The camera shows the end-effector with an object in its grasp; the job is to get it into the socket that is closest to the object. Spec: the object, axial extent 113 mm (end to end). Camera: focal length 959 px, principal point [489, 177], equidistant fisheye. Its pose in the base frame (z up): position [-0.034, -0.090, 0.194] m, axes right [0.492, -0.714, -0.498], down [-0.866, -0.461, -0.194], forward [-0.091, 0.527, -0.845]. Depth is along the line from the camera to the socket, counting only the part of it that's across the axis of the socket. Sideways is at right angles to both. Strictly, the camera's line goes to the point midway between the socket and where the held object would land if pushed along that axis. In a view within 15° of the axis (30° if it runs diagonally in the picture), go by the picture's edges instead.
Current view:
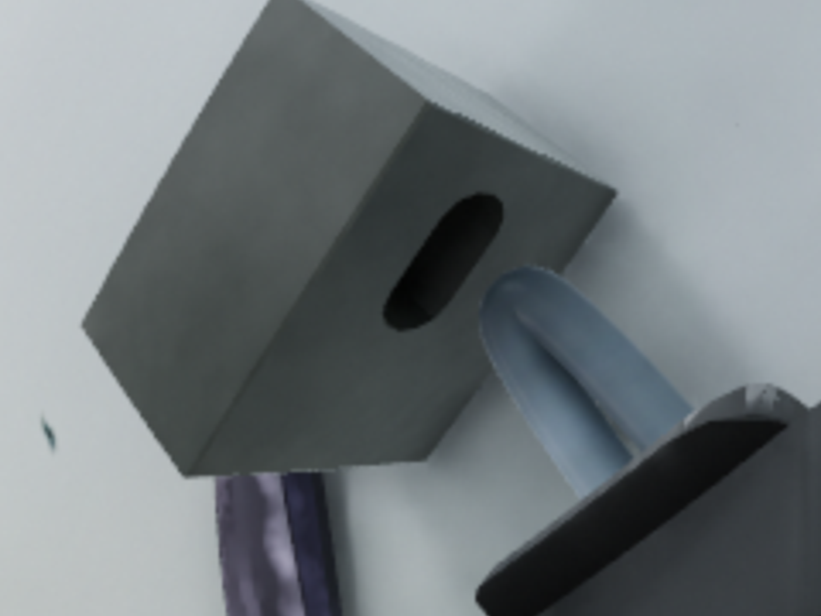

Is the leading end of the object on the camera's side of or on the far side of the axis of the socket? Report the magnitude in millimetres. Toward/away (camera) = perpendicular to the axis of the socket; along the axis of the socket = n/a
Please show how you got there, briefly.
Leading end at [498, 279], socket at [444, 264]
Gap along the axis ≈ 7.8 mm
Pushed straight in, it lands at [461, 246]
Its miss has a component of 1.0 px away from the camera
Scale that way ≈ 3.48 px/mm
Offset = 1.0 / 3.48 = 0.3 mm
So: Far side, 0.3 mm
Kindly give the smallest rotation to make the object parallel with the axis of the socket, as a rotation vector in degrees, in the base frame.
[-6, 1, 12]
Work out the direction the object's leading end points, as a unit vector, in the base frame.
[0.30, 0.95, 0.11]
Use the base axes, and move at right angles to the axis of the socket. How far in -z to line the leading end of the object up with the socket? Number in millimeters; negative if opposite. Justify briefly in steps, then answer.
Move down in the image ≈ 3.4 mm, along [-0.96, 0.09, 0.26]
Move away from the camera ≈ -0.3 mm, along [-0.26, 0.02, -0.97]
z: 3.4 × 0.26 + -0.3 × -0.97 = 1.2 mm
So: -1.2
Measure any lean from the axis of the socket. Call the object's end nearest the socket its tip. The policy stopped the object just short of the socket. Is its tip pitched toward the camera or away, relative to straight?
Its tip is pitched toward the camera.
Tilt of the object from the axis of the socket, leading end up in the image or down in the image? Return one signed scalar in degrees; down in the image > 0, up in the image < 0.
-10
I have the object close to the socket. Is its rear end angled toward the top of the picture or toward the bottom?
Bottom
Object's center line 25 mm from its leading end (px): [610, 421]
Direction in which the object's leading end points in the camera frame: [-0.59, -0.72, 0.38]
